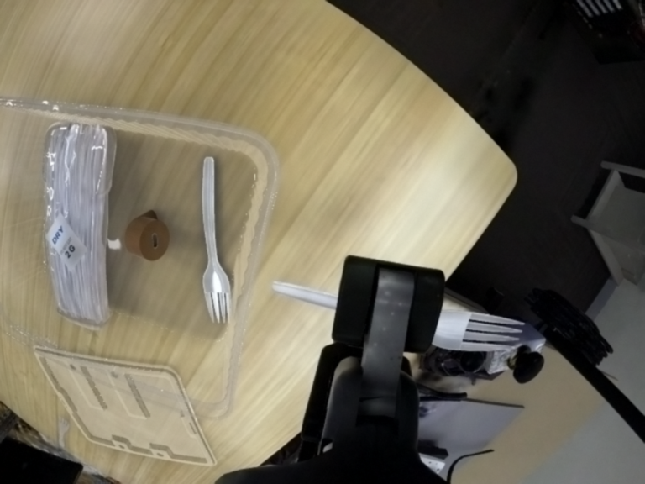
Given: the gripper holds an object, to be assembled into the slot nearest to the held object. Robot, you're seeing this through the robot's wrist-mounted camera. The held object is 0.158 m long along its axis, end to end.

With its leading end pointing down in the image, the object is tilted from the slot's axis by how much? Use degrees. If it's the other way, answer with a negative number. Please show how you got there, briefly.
Leading end at [272, 286]
50 mm back along its center line: [347, 303]
If it were straight, that would be at [346, 305]
The difference has a component of 1.6 px up in the image
At about 1.67 px/mm, that's 1.6 / 1.67 = 1.0 mm
Its tail end leans asin(1.0 / 50) = 1° that way, so its leading end points down in the image
Answer: 1

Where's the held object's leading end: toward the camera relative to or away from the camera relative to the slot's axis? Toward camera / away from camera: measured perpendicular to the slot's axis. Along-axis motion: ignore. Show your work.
Leading end at [272, 286], slot at [155, 240]
Gap along the axis ≈ 113.4 mm
Pushed straight in, it lands at [156, 251]
Its miss has a component of 3.8 px away from the camera
Scale that way ≈ 0.86 px/mm
Offset = 3.8 / 0.86 = 4.4 mm
Answer: Away

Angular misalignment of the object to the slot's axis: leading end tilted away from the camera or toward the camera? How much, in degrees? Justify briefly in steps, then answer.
If it were straight, the object would be seen about 65° from end-on
It's seen about 65° from end-on
Its tail end leans 65 - 65 = 0°
Answer: 0 deg
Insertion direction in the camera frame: [-0.94, -0.18, 0.30]
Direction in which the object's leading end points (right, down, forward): [-0.94, -0.16, 0.29]
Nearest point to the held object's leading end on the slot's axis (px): [272, 272]
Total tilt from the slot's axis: 1 deg
